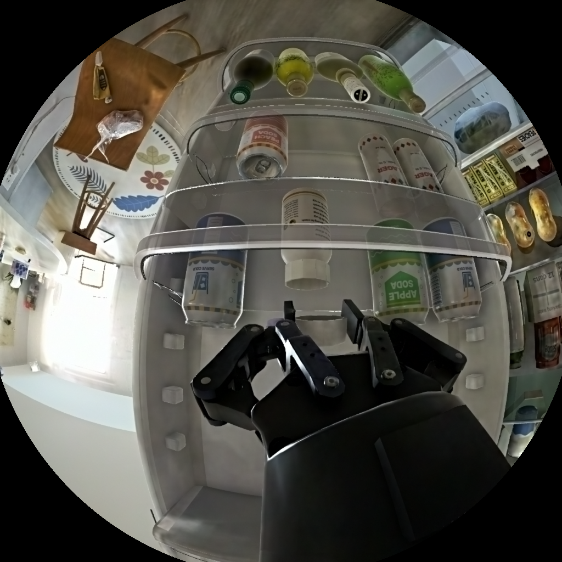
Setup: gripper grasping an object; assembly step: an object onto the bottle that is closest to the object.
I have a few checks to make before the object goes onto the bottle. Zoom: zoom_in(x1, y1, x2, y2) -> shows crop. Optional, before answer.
zoom_in(260, 260, 390, 390)
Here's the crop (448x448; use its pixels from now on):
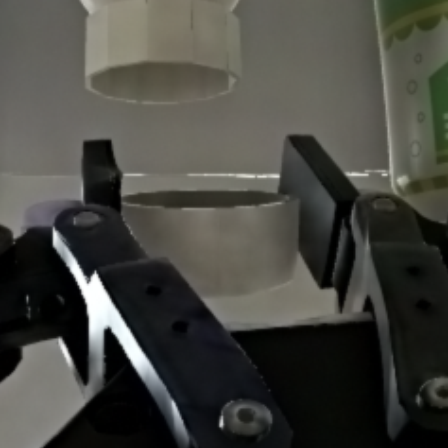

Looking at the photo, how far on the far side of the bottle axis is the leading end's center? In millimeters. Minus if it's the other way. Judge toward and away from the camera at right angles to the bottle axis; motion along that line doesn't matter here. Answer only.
-1

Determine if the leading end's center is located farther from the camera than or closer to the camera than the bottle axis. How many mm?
1 mm closer

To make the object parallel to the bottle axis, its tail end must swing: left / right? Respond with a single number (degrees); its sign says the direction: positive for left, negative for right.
0.0

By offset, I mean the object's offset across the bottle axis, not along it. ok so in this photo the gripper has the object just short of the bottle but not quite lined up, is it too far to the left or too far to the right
too far to the right

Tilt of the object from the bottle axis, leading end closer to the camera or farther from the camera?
closer

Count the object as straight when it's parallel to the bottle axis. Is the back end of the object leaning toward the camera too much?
No

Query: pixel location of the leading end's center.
(203, 197)

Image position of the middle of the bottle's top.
(162, 84)

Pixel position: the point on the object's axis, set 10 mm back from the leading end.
(203, 240)

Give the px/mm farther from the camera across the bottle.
1.1

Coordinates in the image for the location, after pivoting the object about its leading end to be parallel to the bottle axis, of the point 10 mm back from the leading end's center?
(203, 241)

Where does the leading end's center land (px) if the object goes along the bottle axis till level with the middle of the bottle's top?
(202, 83)
